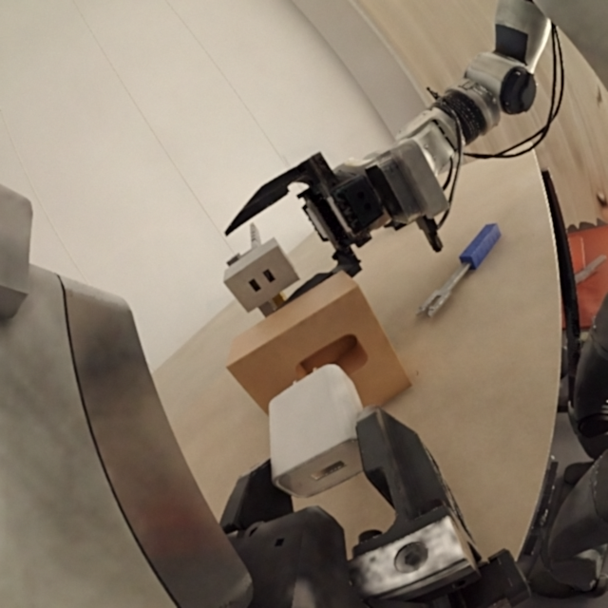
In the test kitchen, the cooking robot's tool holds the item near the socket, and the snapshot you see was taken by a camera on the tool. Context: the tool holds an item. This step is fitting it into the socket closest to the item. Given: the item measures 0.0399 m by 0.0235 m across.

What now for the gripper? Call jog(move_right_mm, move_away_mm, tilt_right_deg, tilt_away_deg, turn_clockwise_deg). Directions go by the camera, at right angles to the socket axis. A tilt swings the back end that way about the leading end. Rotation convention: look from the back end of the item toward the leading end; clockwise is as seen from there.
jog(15.4, 10.8, 1, -6, 5)
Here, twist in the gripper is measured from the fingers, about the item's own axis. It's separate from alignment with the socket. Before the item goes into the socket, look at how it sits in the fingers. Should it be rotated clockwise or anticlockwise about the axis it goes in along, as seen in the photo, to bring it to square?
It should be rotated clockwise.
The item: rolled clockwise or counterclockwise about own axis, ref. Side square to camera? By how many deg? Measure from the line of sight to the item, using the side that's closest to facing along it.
Counterclockwise, 27°
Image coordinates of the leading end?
x=307, y=376
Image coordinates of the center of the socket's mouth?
x=332, y=364
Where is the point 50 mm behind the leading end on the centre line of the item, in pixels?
x=322, y=450
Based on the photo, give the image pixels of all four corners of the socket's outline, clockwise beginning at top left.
x=290, y=366, x=352, y=329, x=371, y=361, x=313, y=396
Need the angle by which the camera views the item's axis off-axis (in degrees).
38°
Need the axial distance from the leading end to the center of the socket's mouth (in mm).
23.0 mm
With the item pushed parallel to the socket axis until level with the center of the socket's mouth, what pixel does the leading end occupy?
x=303, y=356
